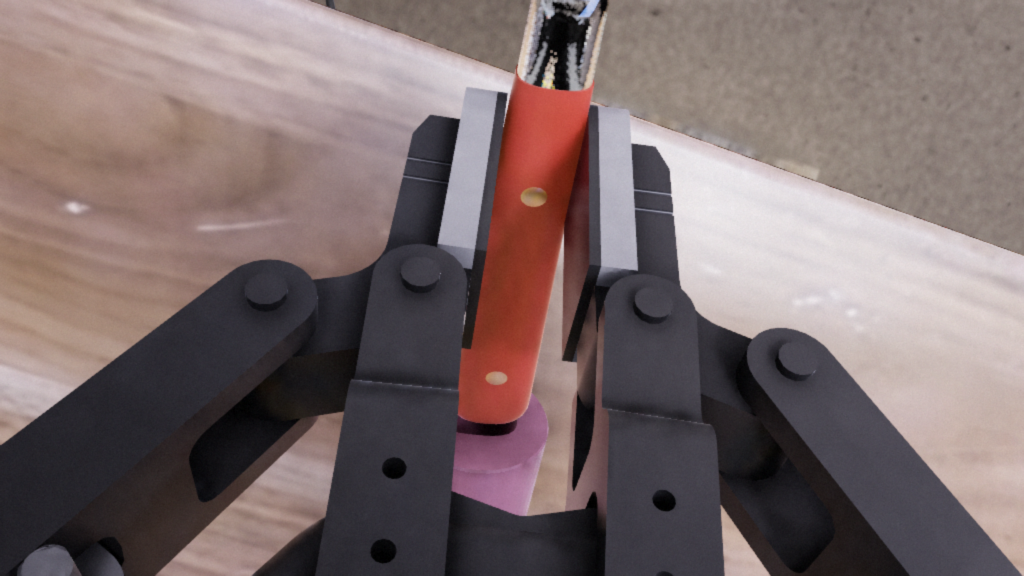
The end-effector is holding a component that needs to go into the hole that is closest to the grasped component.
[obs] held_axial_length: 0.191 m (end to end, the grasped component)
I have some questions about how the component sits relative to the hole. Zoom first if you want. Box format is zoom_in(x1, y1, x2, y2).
zoom_in(220, 156, 640, 576)
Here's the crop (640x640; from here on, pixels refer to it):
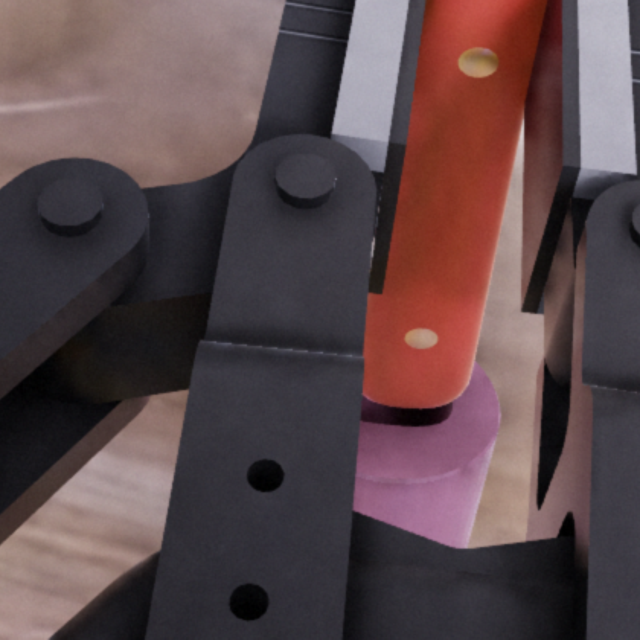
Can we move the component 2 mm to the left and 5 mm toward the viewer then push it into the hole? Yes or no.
No. That move goes the wrong way. Tilt the component's tail end 11° away from the viewer, pivoting on its leading end. Move the component 2 mm to the left and 5 mm away from the viewer. Then push it straight in.
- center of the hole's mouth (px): [389, 395]
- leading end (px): [404, 391]
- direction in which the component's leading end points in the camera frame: [-0.14, 0.68, 0.72]
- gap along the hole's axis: 6 mm
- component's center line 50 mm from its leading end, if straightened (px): [466, 96]
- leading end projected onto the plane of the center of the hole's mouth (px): [397, 423]
